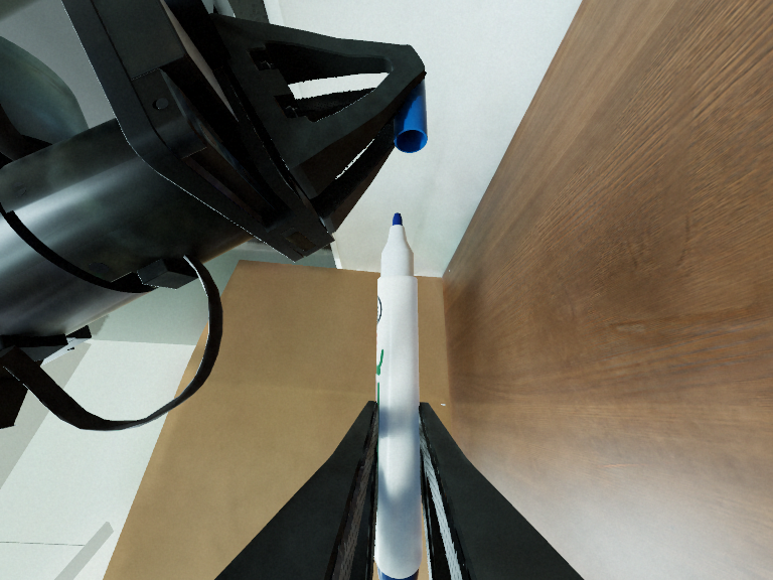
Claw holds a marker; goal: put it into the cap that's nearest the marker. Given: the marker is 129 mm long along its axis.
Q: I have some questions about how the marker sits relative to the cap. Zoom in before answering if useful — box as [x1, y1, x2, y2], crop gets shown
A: [240, 50, 510, 320]
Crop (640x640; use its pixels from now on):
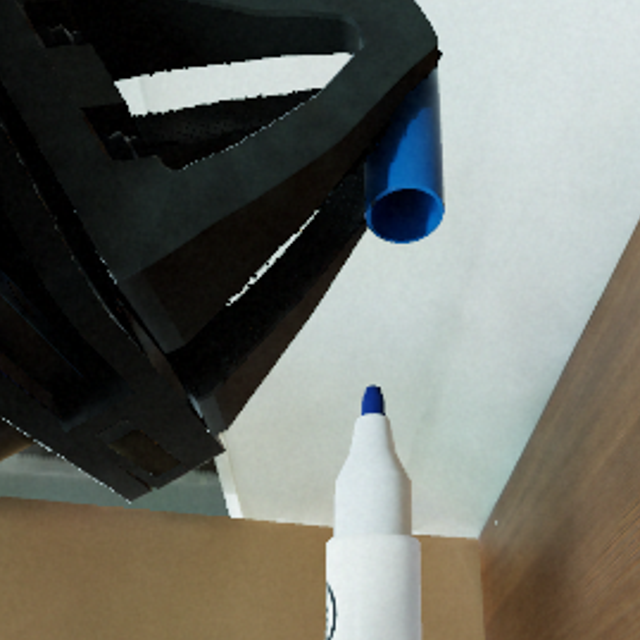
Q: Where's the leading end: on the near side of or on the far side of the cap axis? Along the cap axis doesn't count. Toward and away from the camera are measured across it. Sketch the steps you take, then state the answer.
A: Leading end at [373, 384], cap at [404, 216]
Gap along the axis ≈ 38.2 mm
Pushed straight in, it lands at [370, 185]
Its miss has a component of 33.5 px to the near side
Scale that way ≈ 4.14 px/mm
Offset = 33.5 / 4.14 = 8.1 mm
Answer: near side
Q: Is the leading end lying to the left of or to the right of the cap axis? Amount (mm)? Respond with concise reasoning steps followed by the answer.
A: Leading end at [373, 384], cap at [404, 216]
Gap along the axis ≈ 38.2 mm
Pushed straight in, it lands at [370, 185]
Its miss has a component of 33.7 px left
Scale that way ≈ 5.33 px/mm
Offset = 33.7 / 5.33 = 6.3 mm
Answer: 6.3 mm left
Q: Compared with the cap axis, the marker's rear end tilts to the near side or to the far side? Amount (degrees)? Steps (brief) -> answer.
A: If it were straight, the marker would be seen about 64° from end-on
It's seen about 64° from end-on
Its rear end leans 64 - 64 = 0°
Answer: 0°
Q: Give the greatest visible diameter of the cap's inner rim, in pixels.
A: 70
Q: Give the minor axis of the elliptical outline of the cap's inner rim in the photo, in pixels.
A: 51
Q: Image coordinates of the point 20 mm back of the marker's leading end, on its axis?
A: [373, 497]
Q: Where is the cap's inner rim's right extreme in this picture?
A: [439, 213]
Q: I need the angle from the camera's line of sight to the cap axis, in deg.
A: 51
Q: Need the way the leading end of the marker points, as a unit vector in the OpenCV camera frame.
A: [0.01, -0.99, 0.14]
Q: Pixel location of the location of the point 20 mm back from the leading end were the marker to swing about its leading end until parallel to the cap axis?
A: [374, 498]
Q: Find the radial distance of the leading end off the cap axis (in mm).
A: 10.3
